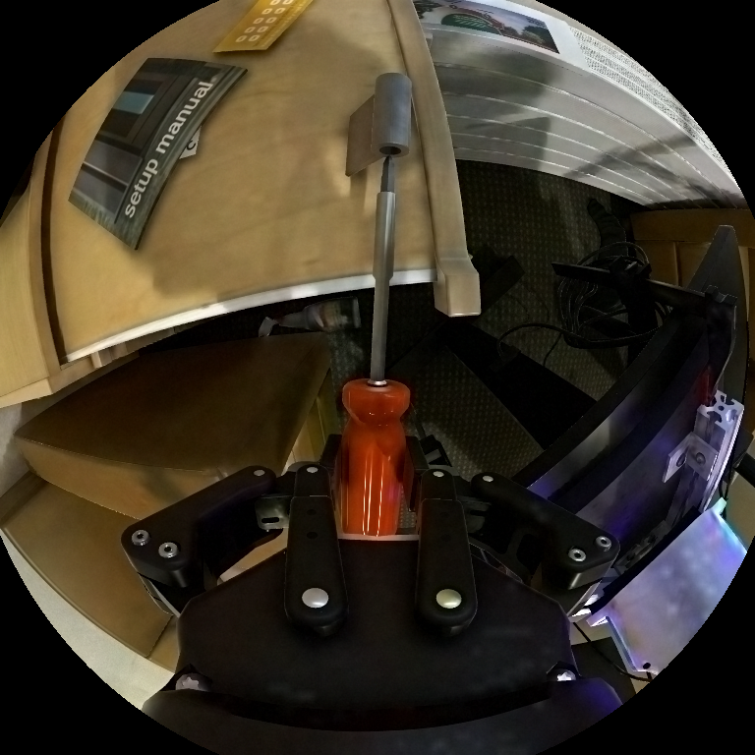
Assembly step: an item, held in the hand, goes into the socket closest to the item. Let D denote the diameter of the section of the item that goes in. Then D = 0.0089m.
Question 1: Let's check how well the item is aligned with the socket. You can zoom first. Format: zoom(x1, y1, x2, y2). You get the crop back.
zoom(320, 120, 420, 220)
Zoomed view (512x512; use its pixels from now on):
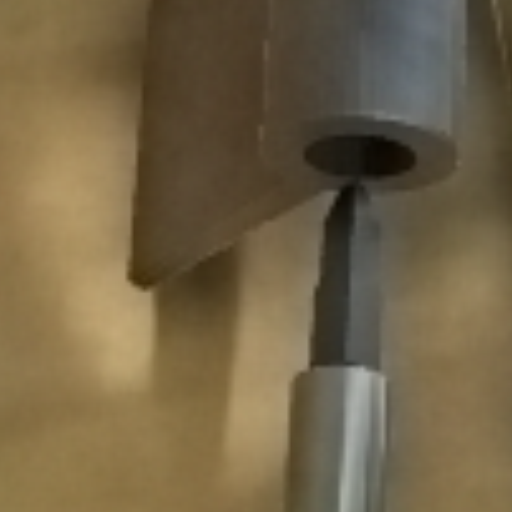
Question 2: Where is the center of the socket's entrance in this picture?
(360, 157)
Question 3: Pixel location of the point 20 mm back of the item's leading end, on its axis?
(343, 370)
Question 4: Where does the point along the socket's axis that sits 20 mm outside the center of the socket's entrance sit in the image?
(351, 353)
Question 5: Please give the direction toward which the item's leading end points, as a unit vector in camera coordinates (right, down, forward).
[0.05, -0.98, -0.21]
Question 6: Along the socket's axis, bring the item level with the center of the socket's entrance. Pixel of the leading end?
(354, 170)
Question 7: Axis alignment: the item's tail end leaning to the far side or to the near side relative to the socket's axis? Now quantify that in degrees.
8° to the near side
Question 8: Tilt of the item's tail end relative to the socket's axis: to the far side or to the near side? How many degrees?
8° to the near side
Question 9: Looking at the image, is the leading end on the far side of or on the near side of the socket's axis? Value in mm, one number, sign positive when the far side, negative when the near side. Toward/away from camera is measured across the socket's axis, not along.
3.2
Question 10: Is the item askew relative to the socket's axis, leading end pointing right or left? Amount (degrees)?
0°
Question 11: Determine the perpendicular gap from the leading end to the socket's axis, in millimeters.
3.2
